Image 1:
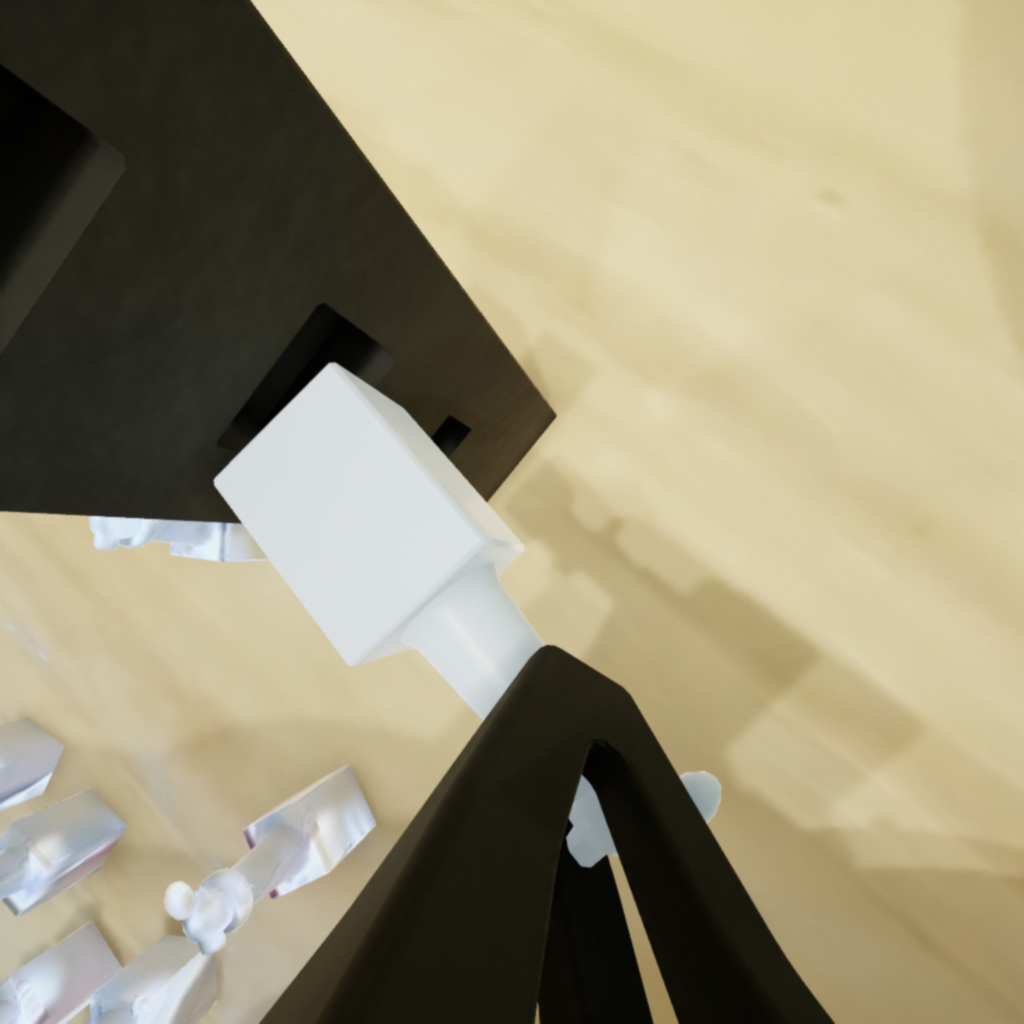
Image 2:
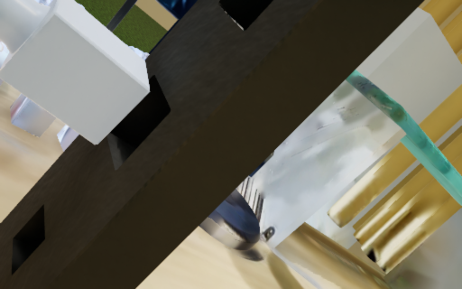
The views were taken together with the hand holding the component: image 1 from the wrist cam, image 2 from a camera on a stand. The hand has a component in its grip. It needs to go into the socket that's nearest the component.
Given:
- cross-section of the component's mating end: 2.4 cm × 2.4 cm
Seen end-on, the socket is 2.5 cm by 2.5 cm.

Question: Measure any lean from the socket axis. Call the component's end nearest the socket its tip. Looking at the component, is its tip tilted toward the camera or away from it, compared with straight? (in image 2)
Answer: toward
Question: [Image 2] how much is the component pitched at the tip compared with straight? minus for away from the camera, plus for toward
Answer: +6°
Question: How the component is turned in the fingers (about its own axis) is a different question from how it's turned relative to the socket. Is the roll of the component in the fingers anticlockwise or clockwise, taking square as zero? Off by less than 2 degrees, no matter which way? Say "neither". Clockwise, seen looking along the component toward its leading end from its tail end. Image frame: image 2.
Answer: Clockwise
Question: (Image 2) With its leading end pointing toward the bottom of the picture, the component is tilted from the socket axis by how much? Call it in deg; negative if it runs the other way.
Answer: 4
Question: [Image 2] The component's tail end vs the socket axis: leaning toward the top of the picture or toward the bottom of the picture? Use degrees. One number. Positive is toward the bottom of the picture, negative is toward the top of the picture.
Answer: -4
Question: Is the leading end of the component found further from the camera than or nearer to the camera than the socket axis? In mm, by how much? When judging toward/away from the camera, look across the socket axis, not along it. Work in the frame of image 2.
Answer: 4 mm further
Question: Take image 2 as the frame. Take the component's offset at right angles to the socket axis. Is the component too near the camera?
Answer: No
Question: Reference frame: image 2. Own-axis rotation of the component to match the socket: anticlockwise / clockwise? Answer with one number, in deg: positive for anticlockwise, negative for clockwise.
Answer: 2
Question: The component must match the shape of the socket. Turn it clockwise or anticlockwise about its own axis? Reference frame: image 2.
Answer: Anticlockwise
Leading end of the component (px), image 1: (316, 439)
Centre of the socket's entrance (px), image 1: (316, 396)
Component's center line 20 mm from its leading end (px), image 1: (394, 534)
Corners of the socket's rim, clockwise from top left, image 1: (321, 300), (398, 357), (313, 468), (213, 445)
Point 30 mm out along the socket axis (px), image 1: (454, 518)
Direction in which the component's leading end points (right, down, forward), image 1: [-0.65, -0.73, 0.23]
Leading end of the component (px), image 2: (122, 102)
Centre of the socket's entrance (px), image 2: (135, 120)
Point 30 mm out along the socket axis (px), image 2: (51, 64)
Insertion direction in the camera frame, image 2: [0.66, 0.48, 0.59]
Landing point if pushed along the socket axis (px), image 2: (135, 110)
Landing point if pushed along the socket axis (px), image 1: (294, 419)
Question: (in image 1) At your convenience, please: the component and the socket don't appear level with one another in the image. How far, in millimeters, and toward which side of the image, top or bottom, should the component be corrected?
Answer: Toward the top, 5 mm
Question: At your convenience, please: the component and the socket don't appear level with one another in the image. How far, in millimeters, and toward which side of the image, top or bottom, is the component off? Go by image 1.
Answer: Toward the bottom, 5 mm
